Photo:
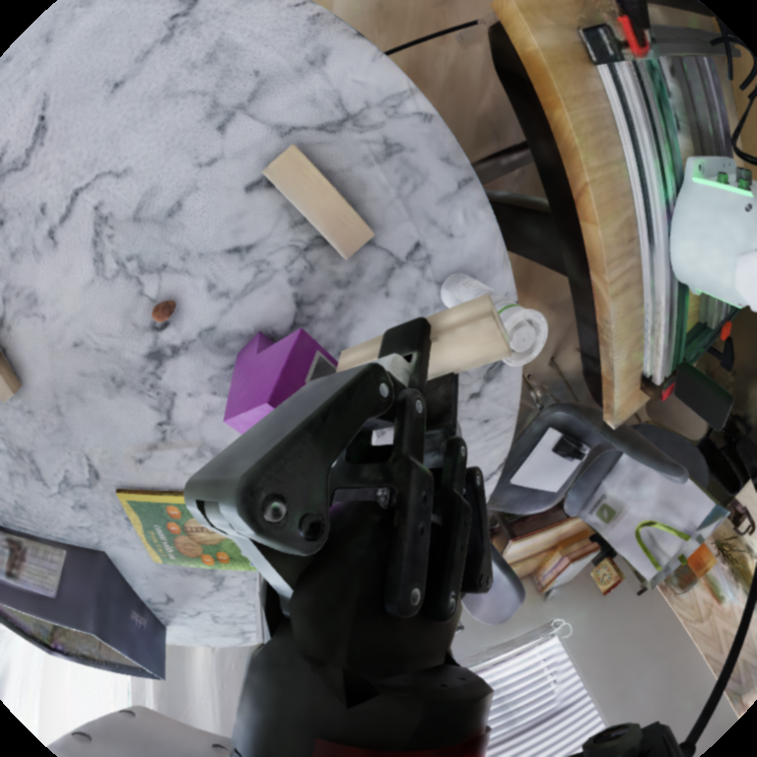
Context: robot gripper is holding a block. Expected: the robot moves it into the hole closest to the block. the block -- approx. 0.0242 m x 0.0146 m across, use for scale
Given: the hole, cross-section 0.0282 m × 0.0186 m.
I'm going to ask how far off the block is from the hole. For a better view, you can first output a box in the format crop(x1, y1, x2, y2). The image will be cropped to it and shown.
crop(240, 220, 570, 550)
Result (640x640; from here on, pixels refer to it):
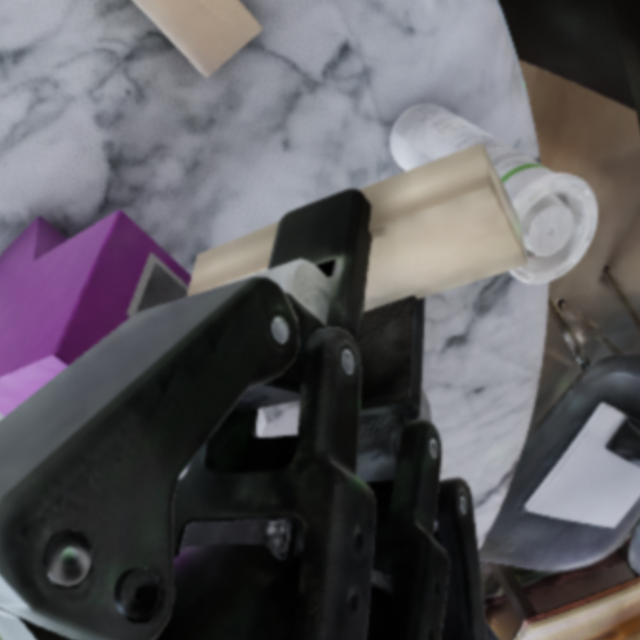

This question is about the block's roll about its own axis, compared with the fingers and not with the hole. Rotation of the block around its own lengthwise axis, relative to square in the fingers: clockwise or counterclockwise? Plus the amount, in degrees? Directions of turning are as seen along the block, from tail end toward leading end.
clockwise, 1°

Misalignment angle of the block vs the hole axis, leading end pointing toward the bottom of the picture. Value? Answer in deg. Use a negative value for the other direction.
-1

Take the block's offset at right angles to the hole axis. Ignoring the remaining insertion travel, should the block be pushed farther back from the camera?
Yes.

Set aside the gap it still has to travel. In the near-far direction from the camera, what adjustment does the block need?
Move it farther from the camera.

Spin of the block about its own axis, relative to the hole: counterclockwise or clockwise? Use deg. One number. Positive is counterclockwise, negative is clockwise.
2

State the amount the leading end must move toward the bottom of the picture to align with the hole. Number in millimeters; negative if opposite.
-0.2

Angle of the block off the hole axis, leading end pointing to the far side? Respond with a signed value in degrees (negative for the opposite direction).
-4

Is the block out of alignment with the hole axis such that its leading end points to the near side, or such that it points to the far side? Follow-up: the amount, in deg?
near side, 4°
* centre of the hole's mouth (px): (181, 318)
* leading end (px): (220, 304)
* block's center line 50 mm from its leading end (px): (400, 240)
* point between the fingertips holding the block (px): (356, 245)
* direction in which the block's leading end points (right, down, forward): [-0.83, 0.28, 0.49]
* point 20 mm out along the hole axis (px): (237, 296)
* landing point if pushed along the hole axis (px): (177, 321)
